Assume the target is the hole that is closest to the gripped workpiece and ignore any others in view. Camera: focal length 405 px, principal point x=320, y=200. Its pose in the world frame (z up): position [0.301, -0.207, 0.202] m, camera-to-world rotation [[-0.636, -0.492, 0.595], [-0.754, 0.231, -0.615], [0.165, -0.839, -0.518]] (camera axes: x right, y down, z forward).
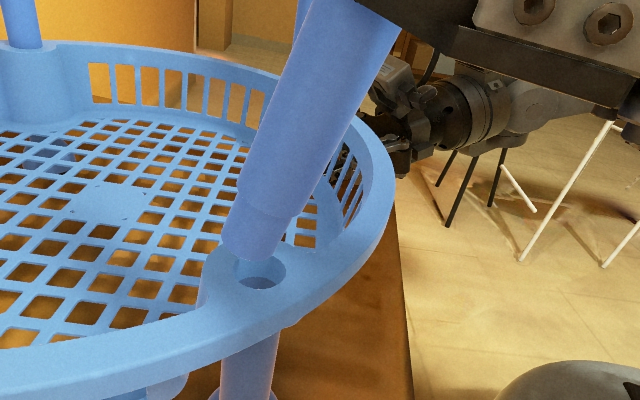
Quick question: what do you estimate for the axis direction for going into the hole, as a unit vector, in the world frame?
[0.00, 0.00, -1.00]
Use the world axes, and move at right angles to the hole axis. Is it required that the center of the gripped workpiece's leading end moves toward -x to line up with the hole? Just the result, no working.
No
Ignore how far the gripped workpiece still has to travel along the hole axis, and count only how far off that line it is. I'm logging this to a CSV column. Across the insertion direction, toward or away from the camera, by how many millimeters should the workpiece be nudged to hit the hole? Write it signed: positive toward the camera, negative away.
-6.2
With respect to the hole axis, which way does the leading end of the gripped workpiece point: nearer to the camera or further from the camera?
Further
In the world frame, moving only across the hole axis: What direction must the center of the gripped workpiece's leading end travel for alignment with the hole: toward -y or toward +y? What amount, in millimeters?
-y, 7.6 mm
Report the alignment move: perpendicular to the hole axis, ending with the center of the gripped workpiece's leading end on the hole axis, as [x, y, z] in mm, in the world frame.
[2.1, -7.6, 0.0]
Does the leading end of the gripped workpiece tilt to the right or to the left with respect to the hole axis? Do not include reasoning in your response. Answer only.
Left
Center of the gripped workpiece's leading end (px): x=247, y=242
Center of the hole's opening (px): x=259, y=269
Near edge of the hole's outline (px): x=257, y=288
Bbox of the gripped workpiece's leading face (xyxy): [219, 223, 273, 263]
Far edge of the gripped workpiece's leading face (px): x=249, y=225
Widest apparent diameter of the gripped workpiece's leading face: 57 px
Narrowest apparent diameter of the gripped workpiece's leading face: 36 px
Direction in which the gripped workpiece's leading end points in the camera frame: [-0.43, 0.76, 0.48]
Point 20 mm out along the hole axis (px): x=264, y=224
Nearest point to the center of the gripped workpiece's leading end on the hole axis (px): x=263, y=232
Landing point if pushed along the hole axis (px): x=243, y=281
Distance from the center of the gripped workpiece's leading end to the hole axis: 7.9 mm
